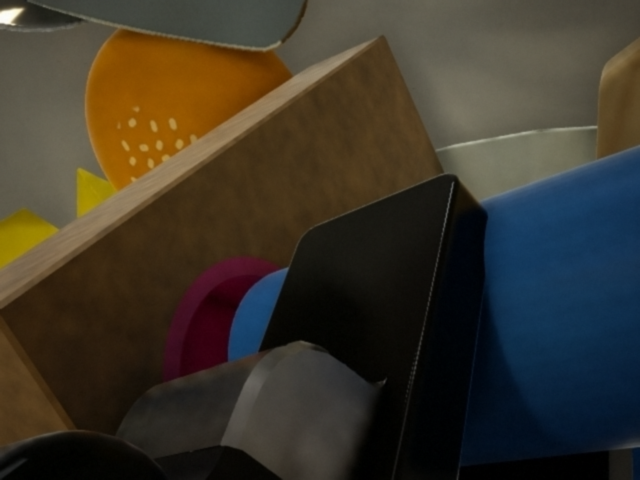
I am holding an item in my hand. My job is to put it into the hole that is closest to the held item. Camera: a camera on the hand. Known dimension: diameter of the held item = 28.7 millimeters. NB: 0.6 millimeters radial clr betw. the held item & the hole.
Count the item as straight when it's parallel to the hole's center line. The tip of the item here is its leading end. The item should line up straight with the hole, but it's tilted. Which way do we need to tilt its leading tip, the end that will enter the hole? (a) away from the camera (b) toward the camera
b
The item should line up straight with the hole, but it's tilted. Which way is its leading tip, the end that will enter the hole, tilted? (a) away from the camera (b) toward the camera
a
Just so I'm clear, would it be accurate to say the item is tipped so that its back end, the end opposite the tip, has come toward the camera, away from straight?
Yes
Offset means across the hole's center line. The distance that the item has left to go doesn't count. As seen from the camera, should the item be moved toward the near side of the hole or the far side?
near
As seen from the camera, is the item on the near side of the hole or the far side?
far
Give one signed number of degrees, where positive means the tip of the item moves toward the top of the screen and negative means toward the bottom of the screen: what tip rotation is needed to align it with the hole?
4
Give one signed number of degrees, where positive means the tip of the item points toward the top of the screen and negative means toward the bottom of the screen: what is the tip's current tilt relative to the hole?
-4
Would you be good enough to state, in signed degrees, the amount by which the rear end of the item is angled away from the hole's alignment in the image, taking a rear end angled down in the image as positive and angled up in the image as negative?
-4°
